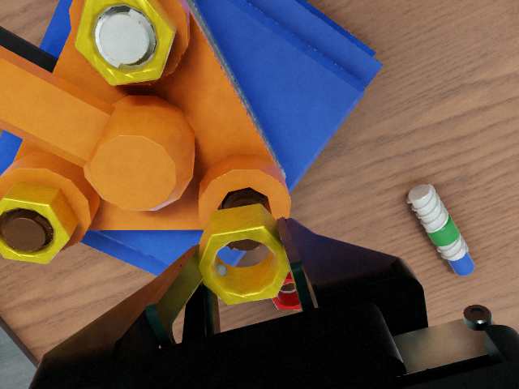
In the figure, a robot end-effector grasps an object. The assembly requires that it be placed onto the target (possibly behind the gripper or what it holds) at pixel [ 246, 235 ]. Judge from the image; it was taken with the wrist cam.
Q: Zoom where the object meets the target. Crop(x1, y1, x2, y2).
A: crop(140, 80, 340, 280)
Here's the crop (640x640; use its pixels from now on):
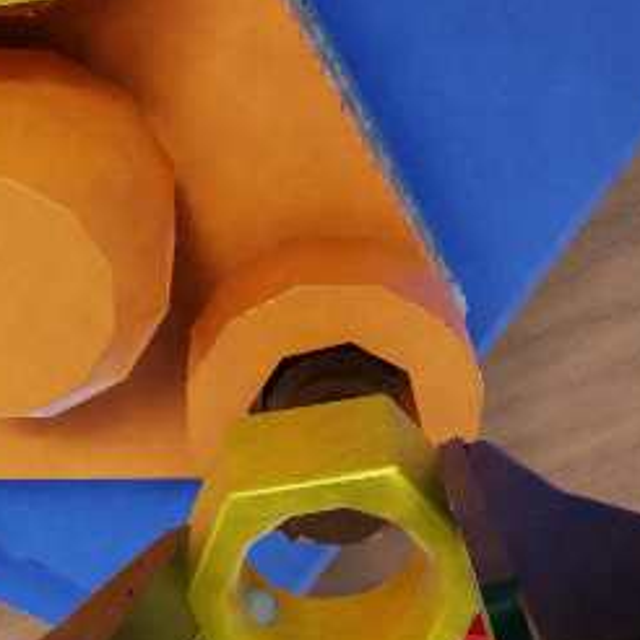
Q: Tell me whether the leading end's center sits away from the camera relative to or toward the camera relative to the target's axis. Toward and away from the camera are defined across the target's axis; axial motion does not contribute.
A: toward
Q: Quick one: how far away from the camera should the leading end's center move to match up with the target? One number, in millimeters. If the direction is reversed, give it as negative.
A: 13.5
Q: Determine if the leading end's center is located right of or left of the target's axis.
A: left
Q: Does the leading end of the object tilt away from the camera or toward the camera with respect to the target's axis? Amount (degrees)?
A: away, 1°
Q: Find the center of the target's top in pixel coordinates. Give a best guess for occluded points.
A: [340, 497]
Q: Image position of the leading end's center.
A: [329, 516]
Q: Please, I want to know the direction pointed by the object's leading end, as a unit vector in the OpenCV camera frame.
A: [-0.07, -0.45, 0.89]
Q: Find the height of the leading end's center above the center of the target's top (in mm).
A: 24.5 mm
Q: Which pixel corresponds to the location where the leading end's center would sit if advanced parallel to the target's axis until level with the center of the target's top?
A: [319, 411]
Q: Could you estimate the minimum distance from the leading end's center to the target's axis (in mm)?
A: 13.6 mm
